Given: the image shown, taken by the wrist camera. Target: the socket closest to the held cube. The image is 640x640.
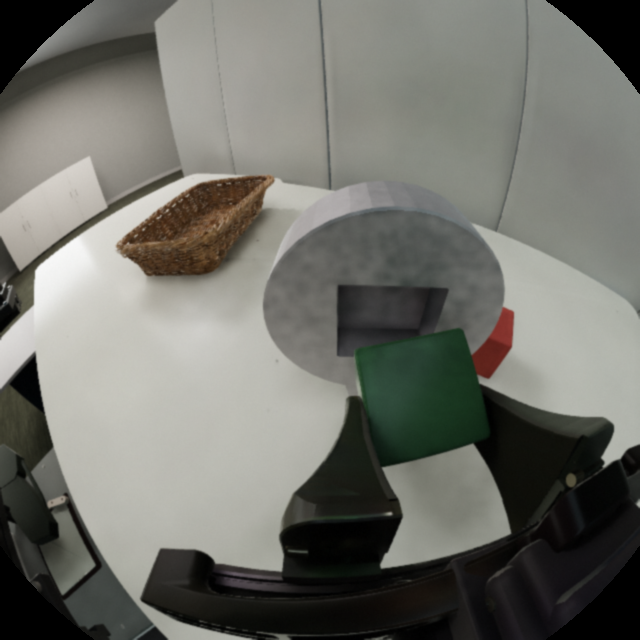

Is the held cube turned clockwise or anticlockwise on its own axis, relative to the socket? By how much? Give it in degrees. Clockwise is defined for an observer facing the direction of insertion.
5° anticlockwise
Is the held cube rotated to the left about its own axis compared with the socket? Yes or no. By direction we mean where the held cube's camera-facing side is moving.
Yes
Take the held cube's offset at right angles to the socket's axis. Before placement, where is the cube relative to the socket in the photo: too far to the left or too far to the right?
It's too far to the right.
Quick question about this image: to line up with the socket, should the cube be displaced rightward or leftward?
It should be displaced leftward.
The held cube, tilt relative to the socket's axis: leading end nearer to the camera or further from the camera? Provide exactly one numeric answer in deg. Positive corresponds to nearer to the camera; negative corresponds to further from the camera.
+21
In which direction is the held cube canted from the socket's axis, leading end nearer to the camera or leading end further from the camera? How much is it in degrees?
21° nearer
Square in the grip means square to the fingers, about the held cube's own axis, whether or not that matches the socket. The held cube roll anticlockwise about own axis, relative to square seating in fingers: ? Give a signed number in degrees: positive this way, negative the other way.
+7
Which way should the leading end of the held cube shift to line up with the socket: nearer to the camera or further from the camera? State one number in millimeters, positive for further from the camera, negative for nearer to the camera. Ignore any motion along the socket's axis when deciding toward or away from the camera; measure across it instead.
-8.3
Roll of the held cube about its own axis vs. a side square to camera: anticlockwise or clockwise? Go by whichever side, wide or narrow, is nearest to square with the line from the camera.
Clockwise
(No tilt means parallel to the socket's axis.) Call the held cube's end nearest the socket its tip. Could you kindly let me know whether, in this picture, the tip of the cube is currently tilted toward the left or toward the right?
The tip is tilted toward the left.
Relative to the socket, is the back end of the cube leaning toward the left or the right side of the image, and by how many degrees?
Toward the right side, 6 degrees
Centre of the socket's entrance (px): (387, 326)
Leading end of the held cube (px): (402, 354)
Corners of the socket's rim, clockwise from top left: (336, 284), (449, 288), (424, 357), (336, 356)
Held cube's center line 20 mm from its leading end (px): (411, 392)
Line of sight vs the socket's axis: 48°
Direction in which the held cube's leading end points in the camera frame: [-0.14, -0.90, 0.42]
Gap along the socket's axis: 12.5 mm
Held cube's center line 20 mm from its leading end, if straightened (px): (406, 388)
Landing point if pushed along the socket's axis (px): (399, 335)
